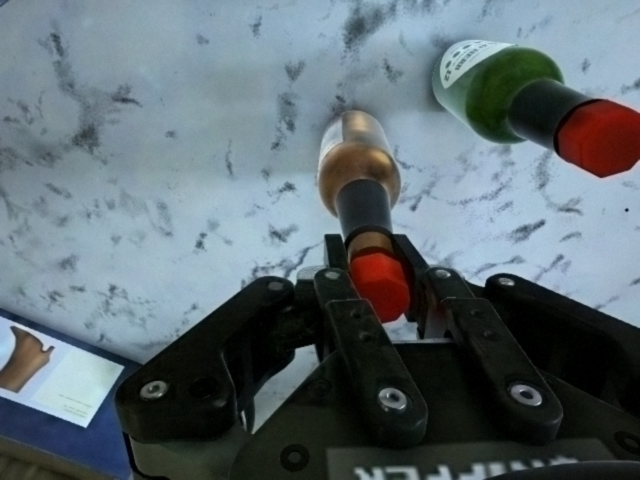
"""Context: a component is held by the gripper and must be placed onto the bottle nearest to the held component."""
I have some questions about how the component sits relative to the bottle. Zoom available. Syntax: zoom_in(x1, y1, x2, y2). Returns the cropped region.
zoom_in(320, 220, 420, 320)
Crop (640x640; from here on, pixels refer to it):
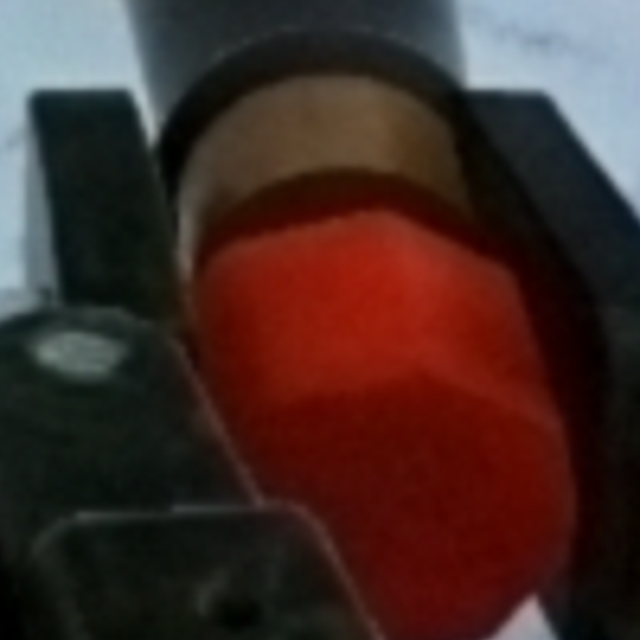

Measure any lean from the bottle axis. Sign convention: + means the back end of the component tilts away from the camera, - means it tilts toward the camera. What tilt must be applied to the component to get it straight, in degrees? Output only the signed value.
-3

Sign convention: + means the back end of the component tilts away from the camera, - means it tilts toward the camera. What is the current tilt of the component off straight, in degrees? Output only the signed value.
+3

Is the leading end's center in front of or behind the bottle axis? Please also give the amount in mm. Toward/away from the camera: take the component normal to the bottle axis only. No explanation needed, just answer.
in front, 2 mm

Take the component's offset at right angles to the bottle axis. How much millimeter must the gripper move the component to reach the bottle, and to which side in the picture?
1 mm to the right

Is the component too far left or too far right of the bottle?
left

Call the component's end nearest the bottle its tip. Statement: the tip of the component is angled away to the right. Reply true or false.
false

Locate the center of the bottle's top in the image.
x=340, y=298

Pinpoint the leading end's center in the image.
x=335, y=373

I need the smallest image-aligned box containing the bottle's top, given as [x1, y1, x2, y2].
[187, 168, 497, 421]

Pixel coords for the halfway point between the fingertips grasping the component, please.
x=275, y=225

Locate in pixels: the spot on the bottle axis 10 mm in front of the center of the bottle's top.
x=354, y=389

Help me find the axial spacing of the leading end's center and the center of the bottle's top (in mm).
11 mm

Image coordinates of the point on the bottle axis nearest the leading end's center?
x=355, y=398

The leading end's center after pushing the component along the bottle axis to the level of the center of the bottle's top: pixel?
x=321, y=274
